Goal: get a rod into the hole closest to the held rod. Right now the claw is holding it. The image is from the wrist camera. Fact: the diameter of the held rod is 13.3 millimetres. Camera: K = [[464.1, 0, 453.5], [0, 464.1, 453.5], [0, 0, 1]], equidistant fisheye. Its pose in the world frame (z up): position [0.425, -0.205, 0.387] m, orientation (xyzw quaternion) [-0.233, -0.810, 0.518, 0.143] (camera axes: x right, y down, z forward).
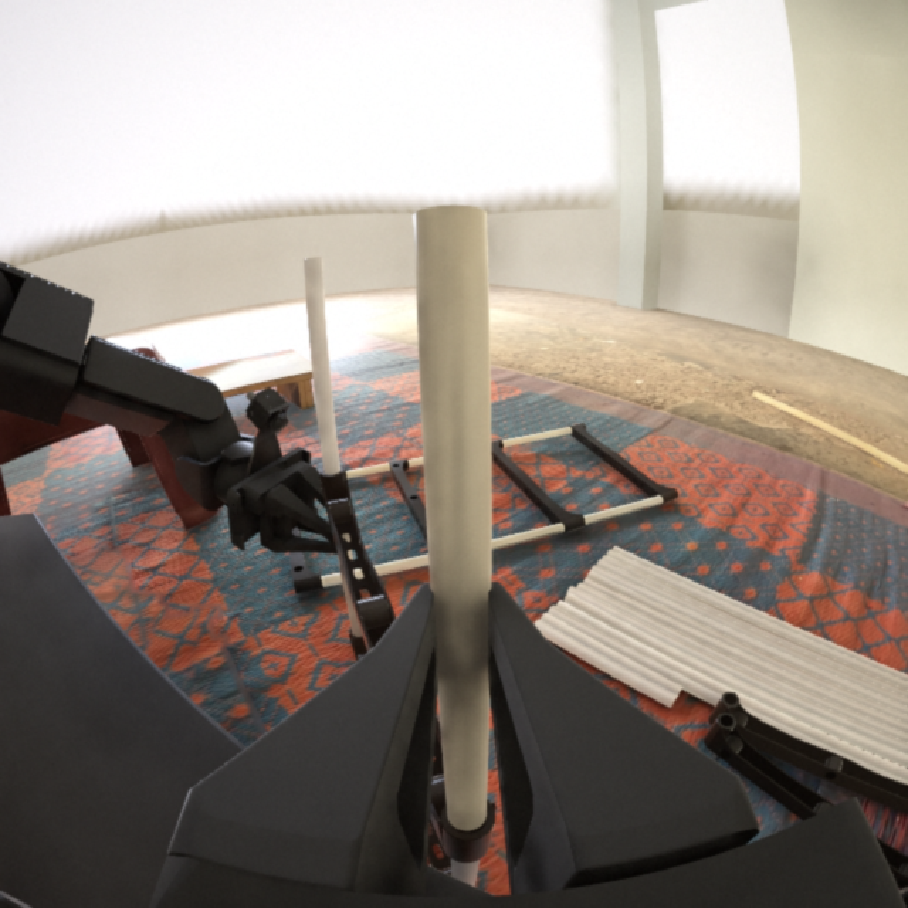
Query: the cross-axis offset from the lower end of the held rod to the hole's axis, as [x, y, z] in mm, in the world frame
[-0.3, 0.3, 0.0]
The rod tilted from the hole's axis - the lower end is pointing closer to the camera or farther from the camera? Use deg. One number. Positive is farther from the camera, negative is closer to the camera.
-8.6
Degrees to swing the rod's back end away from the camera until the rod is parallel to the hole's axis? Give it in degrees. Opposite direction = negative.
-8.6
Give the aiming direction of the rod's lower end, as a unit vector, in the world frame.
[0.06, 0.14, -0.99]
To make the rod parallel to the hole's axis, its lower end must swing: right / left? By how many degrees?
1.6° left
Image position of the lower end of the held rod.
(466, 815)
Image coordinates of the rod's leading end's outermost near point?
(466, 830)
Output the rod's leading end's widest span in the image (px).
38
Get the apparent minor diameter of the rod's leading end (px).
30
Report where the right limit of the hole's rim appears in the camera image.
(487, 817)
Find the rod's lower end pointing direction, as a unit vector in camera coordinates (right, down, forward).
[0.03, 0.96, 0.28]
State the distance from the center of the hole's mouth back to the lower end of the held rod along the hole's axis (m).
0.0017
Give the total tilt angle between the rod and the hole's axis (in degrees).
8.8
